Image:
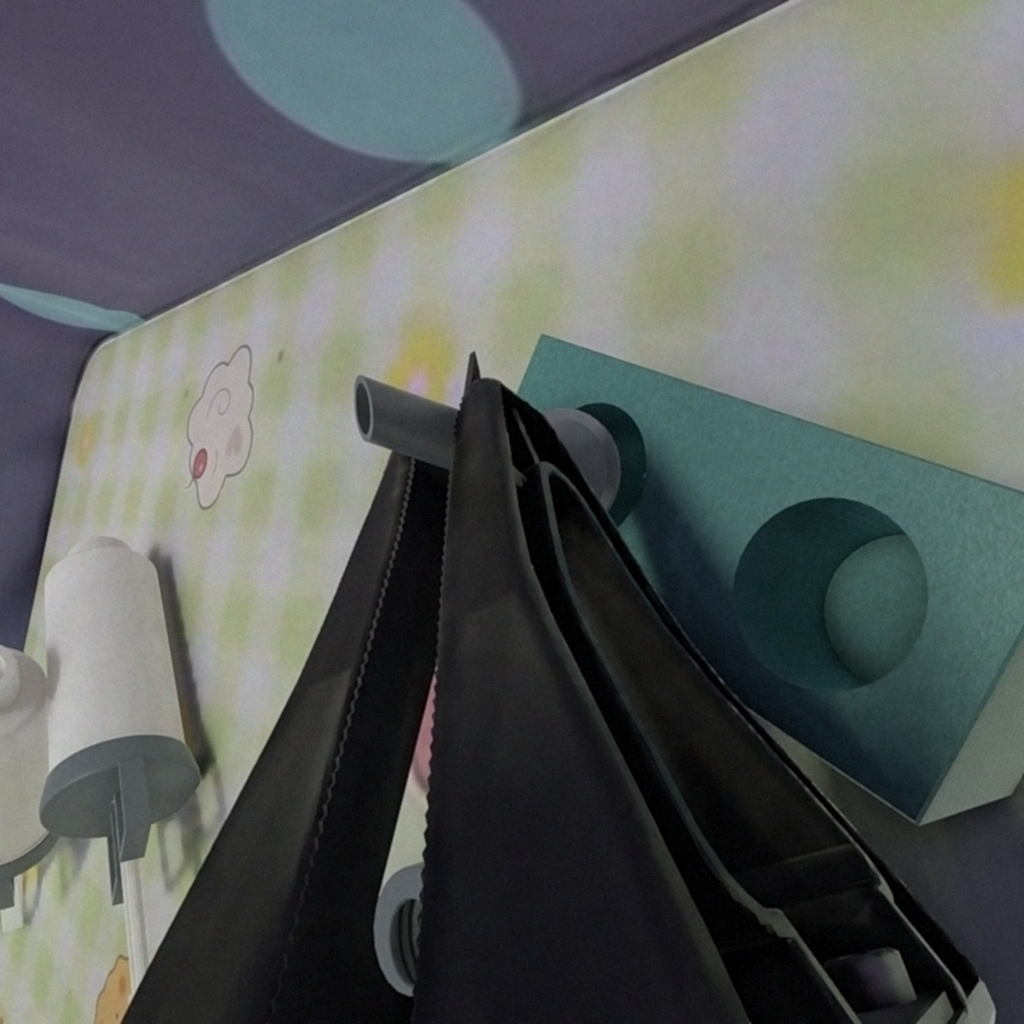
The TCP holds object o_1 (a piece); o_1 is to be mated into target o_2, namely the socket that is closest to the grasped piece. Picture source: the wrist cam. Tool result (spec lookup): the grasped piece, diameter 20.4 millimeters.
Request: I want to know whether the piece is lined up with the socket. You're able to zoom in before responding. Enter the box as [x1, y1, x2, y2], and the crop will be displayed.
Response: [190, 160, 780, 750]
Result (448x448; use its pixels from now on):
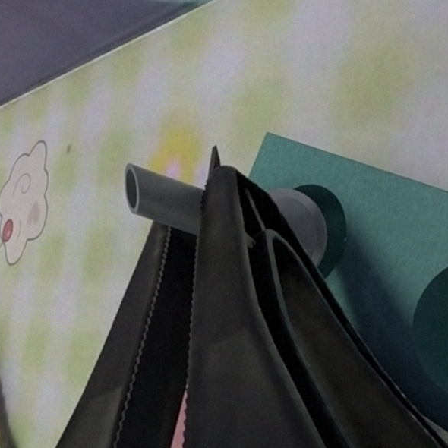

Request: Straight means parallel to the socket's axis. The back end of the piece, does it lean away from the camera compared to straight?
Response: No

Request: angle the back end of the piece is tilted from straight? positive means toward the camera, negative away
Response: +17°

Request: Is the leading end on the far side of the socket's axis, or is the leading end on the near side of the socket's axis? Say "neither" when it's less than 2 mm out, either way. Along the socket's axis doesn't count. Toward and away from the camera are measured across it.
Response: neither
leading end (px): (279, 239)
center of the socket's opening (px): (300, 237)
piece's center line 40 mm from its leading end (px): (157, 197)
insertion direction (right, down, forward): [0.70, 0.18, 0.69]
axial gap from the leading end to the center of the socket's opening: 6.4 mm
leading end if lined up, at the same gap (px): (280, 231)
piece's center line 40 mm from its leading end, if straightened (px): (108, 183)
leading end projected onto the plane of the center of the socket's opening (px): (299, 245)
